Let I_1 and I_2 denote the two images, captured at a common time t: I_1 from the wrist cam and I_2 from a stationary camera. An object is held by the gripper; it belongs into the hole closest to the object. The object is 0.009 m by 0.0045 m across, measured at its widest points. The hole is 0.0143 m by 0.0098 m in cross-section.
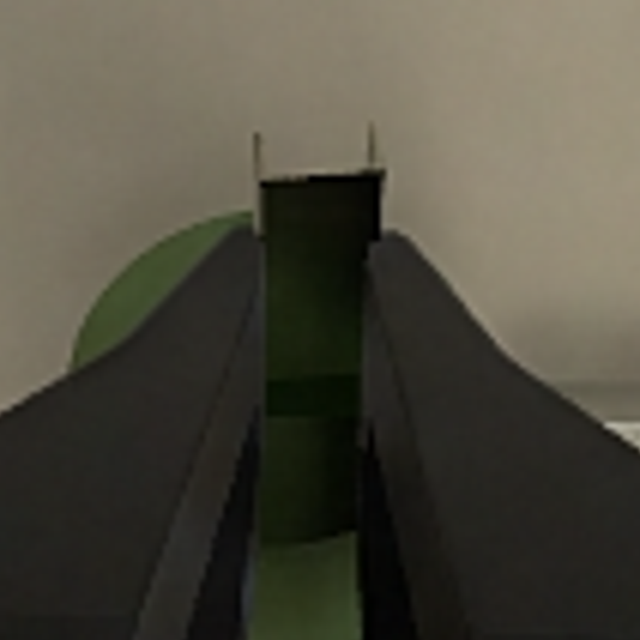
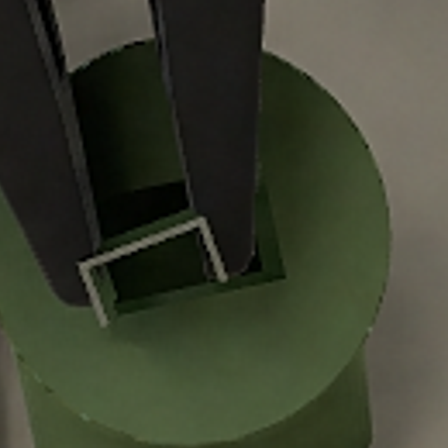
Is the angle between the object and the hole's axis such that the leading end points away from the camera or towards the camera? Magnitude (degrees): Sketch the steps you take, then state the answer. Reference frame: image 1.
If it were straight, the object would be seen about 35° from end-on
It's seen about 36° from end-on
Its back end leans 36 - 35 = 1° away from the camera, so its leading end points towards the camera
Final answer: 1° towards
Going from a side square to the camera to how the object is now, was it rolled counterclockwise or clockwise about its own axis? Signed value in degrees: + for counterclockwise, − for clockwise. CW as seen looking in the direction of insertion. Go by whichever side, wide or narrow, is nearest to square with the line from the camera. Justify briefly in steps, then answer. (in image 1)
Across its leading end, its midline runs from (258, 358) to (368, 348)
Square to the camera, that would run from (258, 351) to (368, 354)
So it's rolled about 9° counterclockwise
Final answer: 9
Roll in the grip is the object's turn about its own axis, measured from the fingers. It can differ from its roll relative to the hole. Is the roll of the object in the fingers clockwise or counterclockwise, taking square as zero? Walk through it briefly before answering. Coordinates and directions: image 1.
Across its leading end, its midline runs from (258, 358) to (368, 348)
Square in the fingers, that would run from (258, 351) to (368, 355)
So it's rolled about 9° counterclockwise
Final answer: Counterclockwise
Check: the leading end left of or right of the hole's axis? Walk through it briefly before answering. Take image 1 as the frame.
Leading end at (313, 353), hole at (273, 366)
Gap along the axis ≈ 1.4 mm
Pushed straight in, it lands at (314, 363)
Its miss has a component of 40.8 px right
Scale that way ≈ 12.22 px/mm
Offset = 40.8 / 12.22 = 3.3 mm
Final answer: Right
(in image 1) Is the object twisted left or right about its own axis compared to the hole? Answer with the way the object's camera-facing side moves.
Right
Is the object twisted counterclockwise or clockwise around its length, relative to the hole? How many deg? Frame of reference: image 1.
9° counterclockwise
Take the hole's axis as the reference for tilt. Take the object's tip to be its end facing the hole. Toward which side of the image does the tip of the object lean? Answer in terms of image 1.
Left
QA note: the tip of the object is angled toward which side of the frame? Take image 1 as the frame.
Left
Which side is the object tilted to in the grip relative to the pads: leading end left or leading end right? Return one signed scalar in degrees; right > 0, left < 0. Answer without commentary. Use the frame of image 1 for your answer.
0
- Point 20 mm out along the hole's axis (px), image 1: (256, 212)
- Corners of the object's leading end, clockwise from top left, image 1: (255, 336), (364, 325), (372, 370), (261, 381)
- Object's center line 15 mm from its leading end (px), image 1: (316, 237)
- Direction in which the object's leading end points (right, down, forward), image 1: [-0.01, 0.67, 0.74]
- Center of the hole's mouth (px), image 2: (190, 239)
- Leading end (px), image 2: (152, 251)
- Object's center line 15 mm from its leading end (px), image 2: (152, 262)
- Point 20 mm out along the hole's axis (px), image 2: (213, 245)
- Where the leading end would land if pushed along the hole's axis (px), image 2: (151, 251)
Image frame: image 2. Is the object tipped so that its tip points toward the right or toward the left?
Its tip points toward the right.
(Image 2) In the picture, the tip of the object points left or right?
right
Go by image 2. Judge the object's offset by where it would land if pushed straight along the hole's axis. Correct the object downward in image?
No
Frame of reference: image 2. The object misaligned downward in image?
Yes
